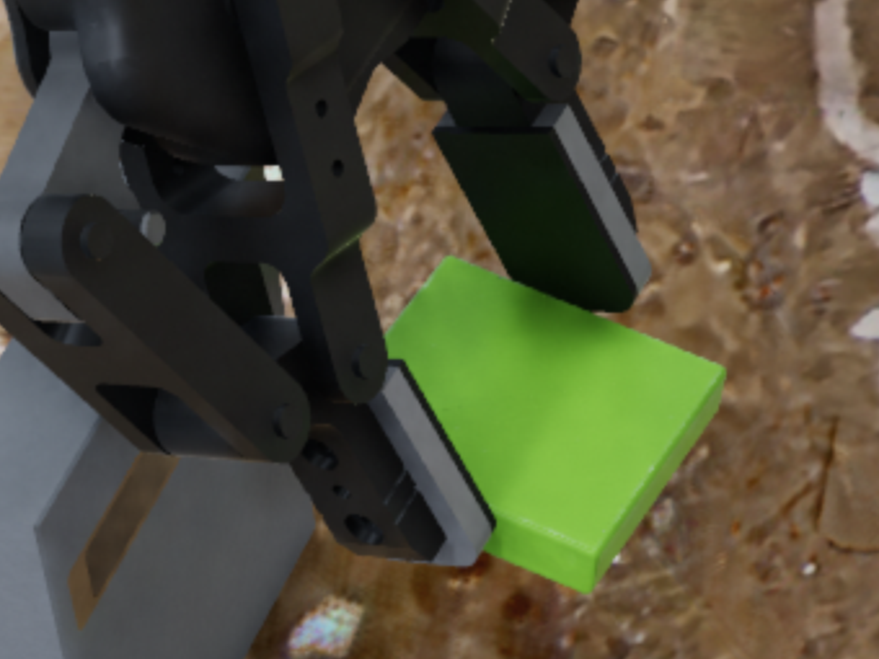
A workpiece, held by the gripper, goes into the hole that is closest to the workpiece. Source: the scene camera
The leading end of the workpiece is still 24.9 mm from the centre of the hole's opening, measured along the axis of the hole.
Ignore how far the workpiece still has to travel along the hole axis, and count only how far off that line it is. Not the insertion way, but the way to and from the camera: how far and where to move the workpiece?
12.7 mm closer to the camera

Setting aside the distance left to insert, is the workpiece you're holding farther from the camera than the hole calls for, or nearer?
Farther

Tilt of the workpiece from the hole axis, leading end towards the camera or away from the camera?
Towards

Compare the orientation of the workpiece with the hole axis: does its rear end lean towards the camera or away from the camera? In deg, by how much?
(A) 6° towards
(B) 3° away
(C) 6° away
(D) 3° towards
B

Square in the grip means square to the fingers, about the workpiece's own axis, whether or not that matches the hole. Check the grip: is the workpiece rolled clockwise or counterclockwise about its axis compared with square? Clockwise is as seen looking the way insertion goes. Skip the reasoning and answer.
Clockwise

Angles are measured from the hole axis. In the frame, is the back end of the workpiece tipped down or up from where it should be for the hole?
down

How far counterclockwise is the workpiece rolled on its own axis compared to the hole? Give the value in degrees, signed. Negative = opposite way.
-10

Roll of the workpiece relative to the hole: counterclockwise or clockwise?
Clockwise

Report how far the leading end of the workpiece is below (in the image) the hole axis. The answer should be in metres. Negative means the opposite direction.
-0.0231

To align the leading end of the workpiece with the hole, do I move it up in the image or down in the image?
Down
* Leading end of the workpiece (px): (374, 361)
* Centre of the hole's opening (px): (160, 454)
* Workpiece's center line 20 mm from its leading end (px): (490, 410)
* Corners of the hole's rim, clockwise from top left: (224, 311), (232, 360), (94, 601), (84, 554)
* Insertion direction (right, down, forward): [-0.89, -0.27, 0.36]
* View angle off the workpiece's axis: 75°
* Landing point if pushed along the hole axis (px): (229, 320)
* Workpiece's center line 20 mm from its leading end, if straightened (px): (494, 395)
